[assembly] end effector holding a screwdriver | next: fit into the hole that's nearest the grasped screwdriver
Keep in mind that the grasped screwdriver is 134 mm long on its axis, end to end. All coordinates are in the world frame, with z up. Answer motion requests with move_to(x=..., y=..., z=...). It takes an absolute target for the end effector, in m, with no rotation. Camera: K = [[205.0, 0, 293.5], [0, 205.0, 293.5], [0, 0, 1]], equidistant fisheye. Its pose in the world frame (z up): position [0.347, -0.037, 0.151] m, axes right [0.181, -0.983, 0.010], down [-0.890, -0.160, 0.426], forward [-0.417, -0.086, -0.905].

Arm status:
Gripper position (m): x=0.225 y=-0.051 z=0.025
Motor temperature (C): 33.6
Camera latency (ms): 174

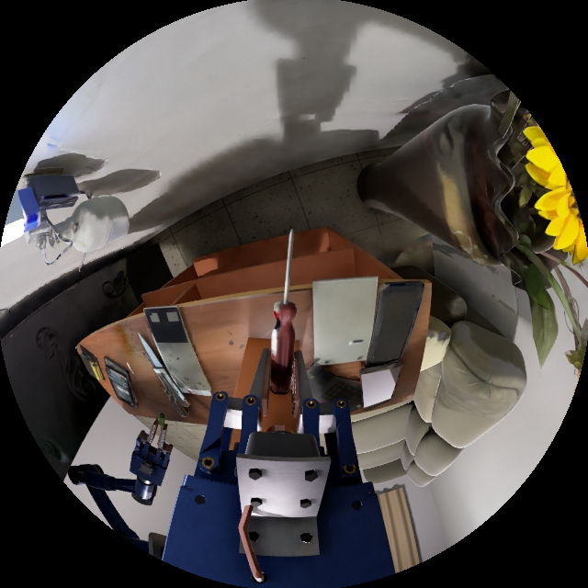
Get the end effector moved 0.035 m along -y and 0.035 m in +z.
move_to(x=0.225, y=-0.086, z=0.060)
